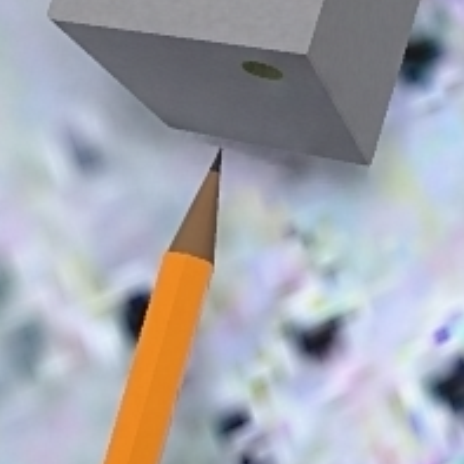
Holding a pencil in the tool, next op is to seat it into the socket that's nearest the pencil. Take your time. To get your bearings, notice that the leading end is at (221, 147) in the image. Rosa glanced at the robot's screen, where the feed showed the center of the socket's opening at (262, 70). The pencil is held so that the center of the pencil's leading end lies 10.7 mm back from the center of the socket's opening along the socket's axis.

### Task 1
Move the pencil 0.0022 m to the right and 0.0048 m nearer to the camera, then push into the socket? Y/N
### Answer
No. Tilt the pencil's tail end 5° further from the camera, pivoting on its leading end. Then make that move, and push it straight in.

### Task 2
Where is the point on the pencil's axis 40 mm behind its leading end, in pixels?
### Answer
(143, 423)

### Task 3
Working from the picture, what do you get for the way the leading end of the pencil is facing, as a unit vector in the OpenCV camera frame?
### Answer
[0.28, -0.94, 0.19]

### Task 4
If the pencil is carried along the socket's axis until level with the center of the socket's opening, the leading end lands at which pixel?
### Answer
(243, 76)
